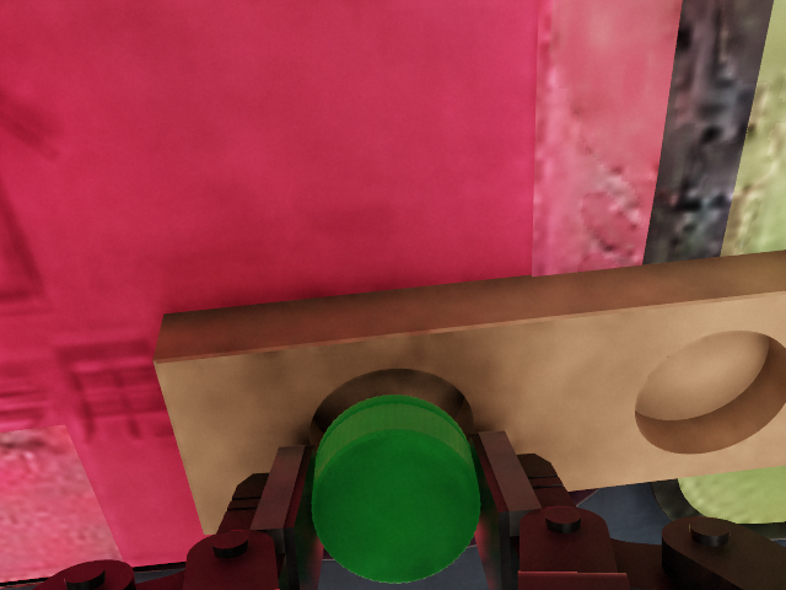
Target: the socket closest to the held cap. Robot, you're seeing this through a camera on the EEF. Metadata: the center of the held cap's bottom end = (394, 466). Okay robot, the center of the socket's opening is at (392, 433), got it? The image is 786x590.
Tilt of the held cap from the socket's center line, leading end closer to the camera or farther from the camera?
farther

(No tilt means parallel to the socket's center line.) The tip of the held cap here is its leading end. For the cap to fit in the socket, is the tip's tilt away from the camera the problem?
Yes

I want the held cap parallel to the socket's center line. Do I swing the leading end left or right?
left

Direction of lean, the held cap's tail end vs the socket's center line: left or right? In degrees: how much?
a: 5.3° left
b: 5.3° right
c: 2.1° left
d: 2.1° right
c

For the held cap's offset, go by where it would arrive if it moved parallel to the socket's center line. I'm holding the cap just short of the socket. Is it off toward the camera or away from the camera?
It's off away from the camera.

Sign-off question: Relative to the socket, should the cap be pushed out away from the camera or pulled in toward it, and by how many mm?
In toward the camera, 3.7 mm

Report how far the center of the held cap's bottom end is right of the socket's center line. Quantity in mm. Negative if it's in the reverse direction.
-0.6

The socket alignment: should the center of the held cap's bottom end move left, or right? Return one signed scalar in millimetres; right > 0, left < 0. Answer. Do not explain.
0.6
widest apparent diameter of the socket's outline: 165 px
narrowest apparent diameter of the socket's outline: 120 px
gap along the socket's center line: 5.4 mm
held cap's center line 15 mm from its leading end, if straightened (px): (402, 527)
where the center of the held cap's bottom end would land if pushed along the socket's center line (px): (391, 447)
